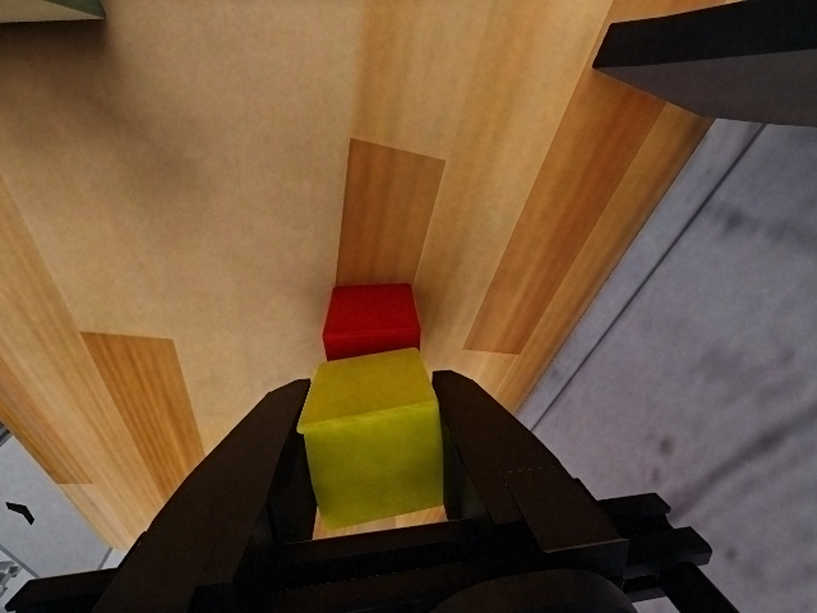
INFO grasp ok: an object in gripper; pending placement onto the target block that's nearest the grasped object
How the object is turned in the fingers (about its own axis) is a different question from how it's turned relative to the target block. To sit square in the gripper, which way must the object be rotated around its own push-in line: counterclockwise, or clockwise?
It must be rotated clockwise, by 5.9 degrees.
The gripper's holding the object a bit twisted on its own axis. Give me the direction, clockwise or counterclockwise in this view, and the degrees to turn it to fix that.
Clockwise, 5.9°
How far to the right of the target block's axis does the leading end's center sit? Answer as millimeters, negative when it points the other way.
0.0
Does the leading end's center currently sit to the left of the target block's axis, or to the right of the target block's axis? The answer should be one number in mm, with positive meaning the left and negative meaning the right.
0.0
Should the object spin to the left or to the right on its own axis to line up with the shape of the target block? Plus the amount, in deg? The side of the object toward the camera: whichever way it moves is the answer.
Right, 5.3°
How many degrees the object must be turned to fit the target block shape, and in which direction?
5.3° clockwise
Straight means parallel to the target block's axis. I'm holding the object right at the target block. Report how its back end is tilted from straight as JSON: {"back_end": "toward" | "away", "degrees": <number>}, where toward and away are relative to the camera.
{"back_end": "toward", "degrees": 18.4}
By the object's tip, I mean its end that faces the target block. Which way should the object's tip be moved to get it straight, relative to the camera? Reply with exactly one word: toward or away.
toward
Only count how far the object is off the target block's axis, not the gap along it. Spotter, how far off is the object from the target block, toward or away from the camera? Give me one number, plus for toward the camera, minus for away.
-4.4 mm
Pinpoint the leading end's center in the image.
(375, 395)
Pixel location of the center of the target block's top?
(374, 367)
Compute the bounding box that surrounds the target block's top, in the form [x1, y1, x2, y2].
[320, 329, 421, 400]
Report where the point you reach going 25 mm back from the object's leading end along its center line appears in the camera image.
(378, 456)
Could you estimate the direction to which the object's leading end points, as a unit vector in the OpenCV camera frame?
[-0.13, -0.28, 0.95]
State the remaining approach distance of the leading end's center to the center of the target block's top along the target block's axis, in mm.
7.7 mm
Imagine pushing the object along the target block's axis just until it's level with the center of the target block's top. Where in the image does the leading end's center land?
(375, 376)
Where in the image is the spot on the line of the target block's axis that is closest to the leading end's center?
(375, 386)
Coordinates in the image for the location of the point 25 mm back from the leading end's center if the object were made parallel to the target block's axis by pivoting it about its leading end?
(377, 479)
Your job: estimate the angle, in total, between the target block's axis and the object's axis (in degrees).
18.5°
